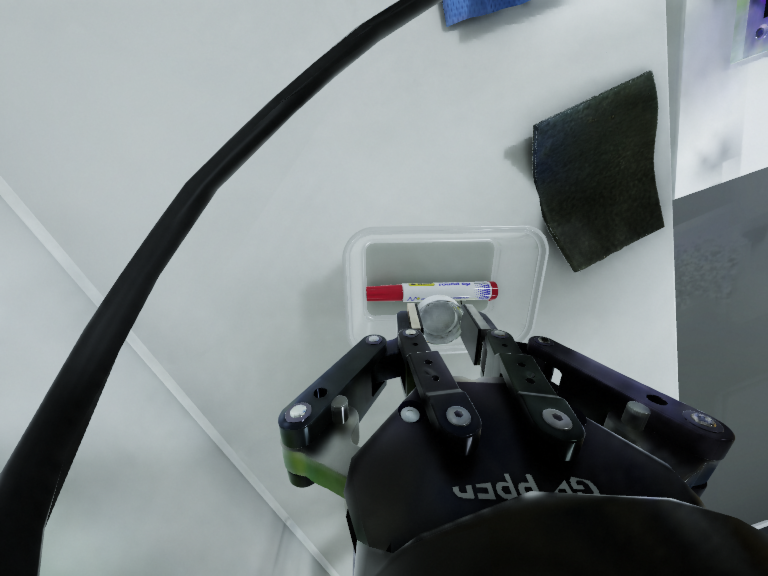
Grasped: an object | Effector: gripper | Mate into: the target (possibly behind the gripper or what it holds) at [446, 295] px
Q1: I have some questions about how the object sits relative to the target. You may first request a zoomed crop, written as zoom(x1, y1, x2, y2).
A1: zoom(180, 60, 610, 490)
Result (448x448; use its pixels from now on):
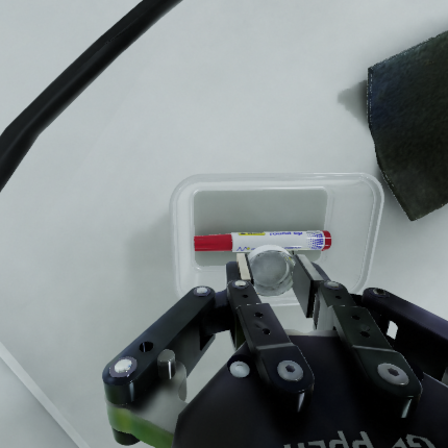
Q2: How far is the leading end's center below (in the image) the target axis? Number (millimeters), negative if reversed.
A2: -1.3
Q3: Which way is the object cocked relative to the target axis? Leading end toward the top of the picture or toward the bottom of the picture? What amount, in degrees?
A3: 2° up
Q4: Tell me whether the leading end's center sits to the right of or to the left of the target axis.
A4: left
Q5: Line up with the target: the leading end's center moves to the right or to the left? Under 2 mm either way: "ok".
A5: right
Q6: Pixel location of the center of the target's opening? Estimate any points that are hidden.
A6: (277, 245)
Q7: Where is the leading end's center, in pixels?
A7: (268, 267)
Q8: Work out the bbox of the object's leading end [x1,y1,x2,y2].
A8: [243, 244, 293, 288]
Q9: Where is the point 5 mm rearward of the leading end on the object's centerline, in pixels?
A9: (269, 270)
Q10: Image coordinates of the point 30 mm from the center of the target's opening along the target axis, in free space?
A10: (291, 259)
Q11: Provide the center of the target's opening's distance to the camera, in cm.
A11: 22.0 cm
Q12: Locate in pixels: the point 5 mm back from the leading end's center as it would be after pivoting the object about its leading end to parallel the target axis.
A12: (270, 270)
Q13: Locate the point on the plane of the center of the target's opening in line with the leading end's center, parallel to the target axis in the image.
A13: (251, 244)
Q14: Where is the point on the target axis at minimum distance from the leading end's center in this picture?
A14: (300, 267)
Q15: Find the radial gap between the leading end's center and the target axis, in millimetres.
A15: 21.7
